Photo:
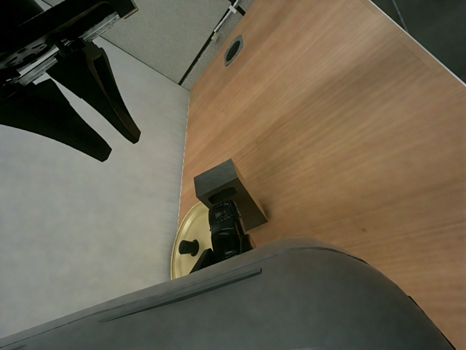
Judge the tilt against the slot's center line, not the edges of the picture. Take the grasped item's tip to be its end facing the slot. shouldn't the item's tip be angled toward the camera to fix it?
no
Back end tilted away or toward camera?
away
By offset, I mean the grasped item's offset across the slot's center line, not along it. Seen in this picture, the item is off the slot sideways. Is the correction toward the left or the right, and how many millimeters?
Toward the right, 3.4 mm
